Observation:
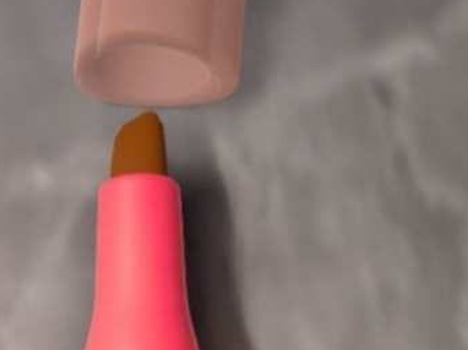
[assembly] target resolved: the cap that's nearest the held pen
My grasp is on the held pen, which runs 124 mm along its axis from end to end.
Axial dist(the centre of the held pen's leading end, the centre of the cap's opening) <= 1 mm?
No
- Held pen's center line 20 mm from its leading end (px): (146, 325)
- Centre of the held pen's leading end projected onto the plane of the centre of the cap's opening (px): (147, 64)
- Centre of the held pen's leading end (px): (142, 110)
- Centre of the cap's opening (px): (151, 74)
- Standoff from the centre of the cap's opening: 4 mm
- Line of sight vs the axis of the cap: 65°
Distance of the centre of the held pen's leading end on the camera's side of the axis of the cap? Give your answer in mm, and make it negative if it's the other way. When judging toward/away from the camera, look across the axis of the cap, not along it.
2
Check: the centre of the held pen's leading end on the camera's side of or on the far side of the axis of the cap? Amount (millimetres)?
Camera's side, 2 mm
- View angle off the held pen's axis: 66°
